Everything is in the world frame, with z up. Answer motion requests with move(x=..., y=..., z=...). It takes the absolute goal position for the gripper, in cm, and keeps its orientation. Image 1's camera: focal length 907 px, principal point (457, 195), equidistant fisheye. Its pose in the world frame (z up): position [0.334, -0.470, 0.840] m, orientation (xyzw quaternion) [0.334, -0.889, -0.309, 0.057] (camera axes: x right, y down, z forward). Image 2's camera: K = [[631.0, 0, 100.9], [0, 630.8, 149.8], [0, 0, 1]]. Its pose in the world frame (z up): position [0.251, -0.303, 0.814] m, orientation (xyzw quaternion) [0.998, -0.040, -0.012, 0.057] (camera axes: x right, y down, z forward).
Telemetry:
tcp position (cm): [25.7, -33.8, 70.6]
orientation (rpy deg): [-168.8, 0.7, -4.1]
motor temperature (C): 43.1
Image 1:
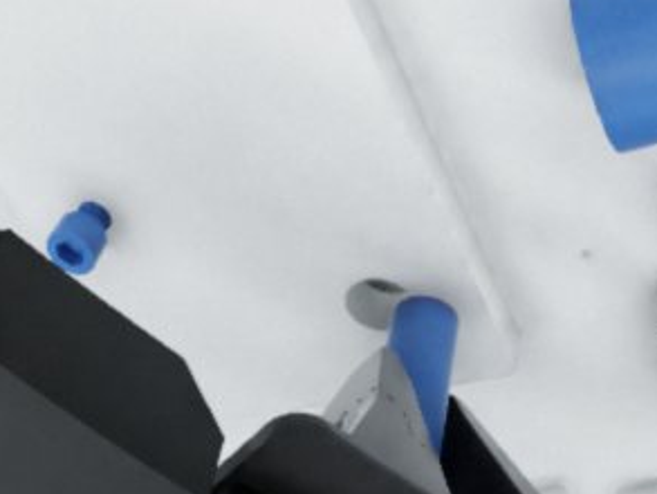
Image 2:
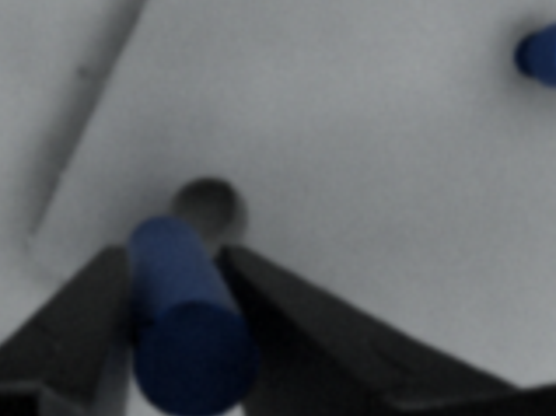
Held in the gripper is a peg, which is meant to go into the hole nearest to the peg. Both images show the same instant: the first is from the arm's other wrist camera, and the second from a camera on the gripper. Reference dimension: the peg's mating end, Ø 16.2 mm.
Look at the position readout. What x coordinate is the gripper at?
25.7 cm

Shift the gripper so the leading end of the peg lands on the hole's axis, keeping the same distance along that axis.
move(x=26.7, y=-33.2, z=70.6)

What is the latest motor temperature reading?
43.1 C

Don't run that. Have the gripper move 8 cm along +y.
move(x=25.7, y=-25.8, z=70.6)
